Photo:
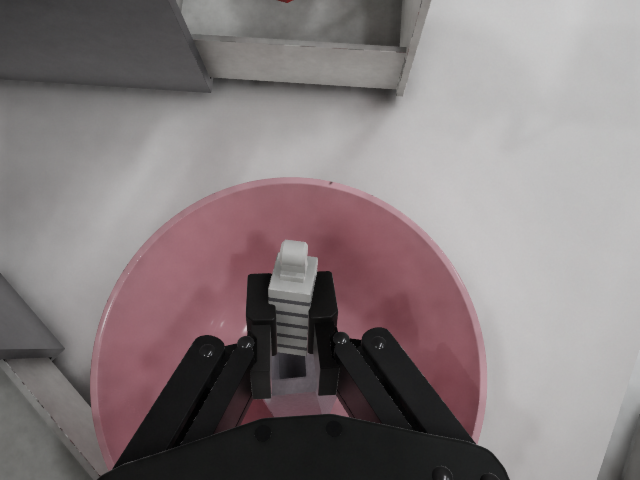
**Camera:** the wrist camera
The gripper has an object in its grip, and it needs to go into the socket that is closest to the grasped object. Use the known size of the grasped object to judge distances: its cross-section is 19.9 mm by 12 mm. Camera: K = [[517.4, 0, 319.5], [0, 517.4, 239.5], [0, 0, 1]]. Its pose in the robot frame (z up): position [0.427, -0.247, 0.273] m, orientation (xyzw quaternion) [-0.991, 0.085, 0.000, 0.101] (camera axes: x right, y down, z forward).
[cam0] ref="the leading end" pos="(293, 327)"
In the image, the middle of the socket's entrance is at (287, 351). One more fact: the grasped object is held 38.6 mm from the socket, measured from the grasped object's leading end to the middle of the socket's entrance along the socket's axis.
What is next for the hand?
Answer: Swing the object's back end 10 degrees to the left and 7 degrees nearer to the camera, pivoting on its leading end. Twist it 12 degrees anticlockwise, as seen from its back end. Move the object 4.6 mm to the left and 9.2 mm further from the camera. Then guide it straight in.
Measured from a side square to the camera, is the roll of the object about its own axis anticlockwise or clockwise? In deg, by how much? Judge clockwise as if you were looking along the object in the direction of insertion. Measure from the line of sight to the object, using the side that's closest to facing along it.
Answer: 9 degrees clockwise
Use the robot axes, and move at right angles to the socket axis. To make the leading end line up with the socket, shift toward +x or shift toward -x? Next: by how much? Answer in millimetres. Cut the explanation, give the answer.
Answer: 6.1 mm -x
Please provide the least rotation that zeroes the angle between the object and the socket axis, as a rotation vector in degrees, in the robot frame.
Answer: [8, -8, 3]
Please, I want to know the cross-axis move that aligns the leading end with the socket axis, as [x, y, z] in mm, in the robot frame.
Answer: [-6.1, 7.6, -3.2]
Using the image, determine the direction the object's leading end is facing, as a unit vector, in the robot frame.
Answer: [-0.14, -0.51, -0.85]
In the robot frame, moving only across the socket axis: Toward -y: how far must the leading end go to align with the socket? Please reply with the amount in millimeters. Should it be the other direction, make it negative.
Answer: -7.6
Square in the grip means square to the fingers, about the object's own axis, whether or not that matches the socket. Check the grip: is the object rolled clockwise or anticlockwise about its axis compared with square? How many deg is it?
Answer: 13 degrees clockwise
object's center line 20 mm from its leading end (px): (293, 289)
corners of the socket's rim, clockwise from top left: (270, 328), (302, 325), (306, 376), (271, 380)
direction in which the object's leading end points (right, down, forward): [-0.04, 0.69, 0.73]
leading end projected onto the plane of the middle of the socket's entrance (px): (305, 369)
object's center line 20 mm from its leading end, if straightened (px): (284, 299)
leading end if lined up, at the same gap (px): (272, 308)
